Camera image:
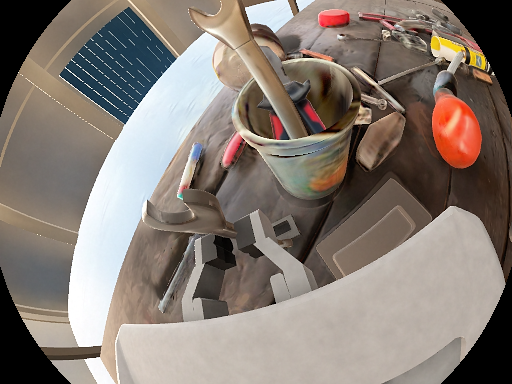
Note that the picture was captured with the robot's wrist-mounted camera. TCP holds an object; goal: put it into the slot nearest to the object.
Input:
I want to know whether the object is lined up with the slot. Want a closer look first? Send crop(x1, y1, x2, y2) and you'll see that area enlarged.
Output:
crop(230, 190, 330, 290)
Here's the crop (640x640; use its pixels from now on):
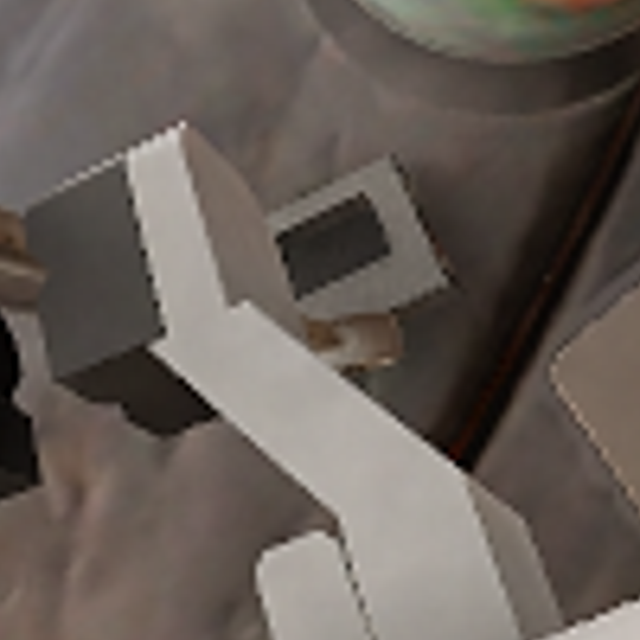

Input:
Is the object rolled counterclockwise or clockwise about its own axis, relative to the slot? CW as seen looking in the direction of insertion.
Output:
clockwise

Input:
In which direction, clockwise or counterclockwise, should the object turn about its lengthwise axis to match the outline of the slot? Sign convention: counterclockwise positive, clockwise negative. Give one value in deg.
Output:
9
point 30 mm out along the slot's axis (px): [267, 225]

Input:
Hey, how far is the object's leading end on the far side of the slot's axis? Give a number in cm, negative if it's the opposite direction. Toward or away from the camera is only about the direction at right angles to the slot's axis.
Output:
-1.52

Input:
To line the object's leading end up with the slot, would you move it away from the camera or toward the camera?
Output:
away

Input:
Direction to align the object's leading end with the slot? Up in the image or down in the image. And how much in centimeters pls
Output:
up, 1.41 cm

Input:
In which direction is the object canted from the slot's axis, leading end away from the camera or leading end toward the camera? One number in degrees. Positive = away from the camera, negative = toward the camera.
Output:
0

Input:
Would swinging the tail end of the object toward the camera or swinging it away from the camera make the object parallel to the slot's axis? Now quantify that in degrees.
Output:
0°
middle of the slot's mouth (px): [315, 252]
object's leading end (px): [353, 352]
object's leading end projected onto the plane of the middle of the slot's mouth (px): [355, 352]

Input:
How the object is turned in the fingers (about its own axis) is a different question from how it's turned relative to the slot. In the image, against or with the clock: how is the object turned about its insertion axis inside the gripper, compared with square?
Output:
with the clock

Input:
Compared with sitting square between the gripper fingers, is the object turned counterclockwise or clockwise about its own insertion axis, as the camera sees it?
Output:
Clockwise
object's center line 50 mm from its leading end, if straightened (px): [272, 328]
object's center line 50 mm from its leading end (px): [272, 332]
